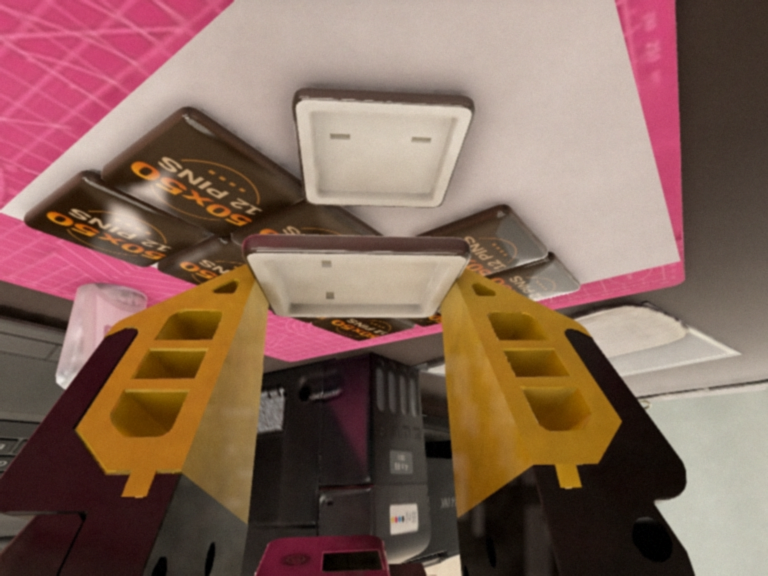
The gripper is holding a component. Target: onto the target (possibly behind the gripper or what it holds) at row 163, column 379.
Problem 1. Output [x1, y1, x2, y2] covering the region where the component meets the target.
[140, 0, 600, 460]
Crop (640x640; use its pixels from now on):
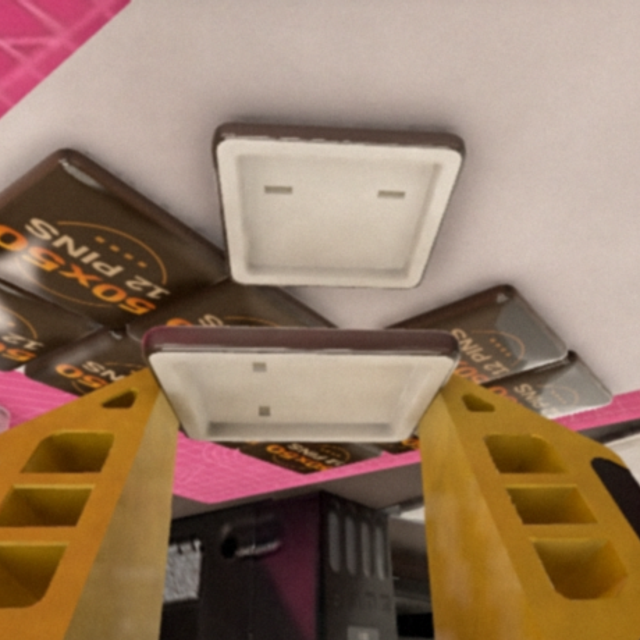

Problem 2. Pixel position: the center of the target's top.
(333, 226)

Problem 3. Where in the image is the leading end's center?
(301, 375)

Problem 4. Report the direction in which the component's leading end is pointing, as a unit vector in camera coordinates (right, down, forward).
[-0.02, -0.94, 0.34]

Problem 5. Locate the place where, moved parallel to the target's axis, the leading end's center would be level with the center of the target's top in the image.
(301, 209)

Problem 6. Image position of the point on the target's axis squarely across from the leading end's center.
(337, 388)

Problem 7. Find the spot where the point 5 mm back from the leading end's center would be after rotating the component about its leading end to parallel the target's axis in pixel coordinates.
(301, 399)

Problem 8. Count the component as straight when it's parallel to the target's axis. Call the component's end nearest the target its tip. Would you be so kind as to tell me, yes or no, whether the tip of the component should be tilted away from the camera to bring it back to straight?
Yes

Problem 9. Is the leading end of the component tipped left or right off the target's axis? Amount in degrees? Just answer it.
0 degrees

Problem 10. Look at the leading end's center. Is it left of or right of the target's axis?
Left

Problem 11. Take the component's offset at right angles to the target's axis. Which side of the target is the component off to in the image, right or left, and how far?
Left, 7 mm

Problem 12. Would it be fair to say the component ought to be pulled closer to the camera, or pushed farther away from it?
pushed

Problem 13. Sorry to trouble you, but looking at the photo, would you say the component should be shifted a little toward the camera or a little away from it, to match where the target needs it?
away

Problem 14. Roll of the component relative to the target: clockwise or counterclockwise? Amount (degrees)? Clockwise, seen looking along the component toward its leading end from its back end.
Counterclockwise, 1 degree
